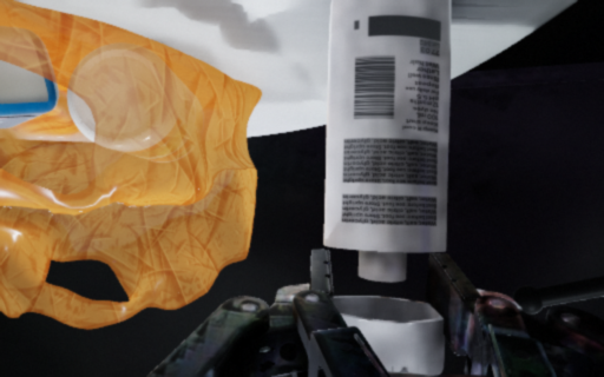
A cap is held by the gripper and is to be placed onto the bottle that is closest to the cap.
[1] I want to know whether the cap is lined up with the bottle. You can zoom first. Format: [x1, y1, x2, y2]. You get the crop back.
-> [300, 157, 520, 377]
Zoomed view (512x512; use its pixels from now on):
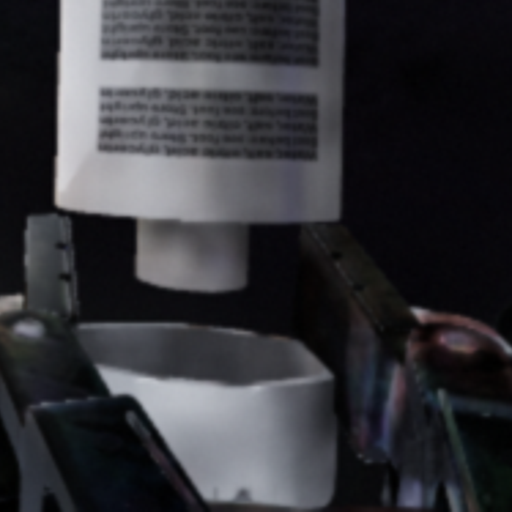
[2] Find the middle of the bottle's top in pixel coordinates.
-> (191, 280)
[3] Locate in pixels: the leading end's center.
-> (191, 349)
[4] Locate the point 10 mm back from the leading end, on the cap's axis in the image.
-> (187, 410)
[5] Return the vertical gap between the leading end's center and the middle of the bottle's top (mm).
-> 11
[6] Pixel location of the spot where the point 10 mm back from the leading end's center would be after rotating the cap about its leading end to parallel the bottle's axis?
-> (189, 411)
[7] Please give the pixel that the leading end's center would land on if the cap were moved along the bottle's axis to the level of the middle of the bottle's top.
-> (193, 281)
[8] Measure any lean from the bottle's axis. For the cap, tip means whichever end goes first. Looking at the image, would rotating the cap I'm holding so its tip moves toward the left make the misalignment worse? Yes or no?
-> No
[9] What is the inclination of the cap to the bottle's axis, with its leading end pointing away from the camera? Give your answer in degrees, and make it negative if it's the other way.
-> -3
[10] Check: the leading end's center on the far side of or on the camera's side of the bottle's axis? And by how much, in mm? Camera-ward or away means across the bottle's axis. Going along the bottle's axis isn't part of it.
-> Unclear from this view: somewhere between 5 mm to the camera's side and 6 mm to the far side. A closer look or another angle would help.
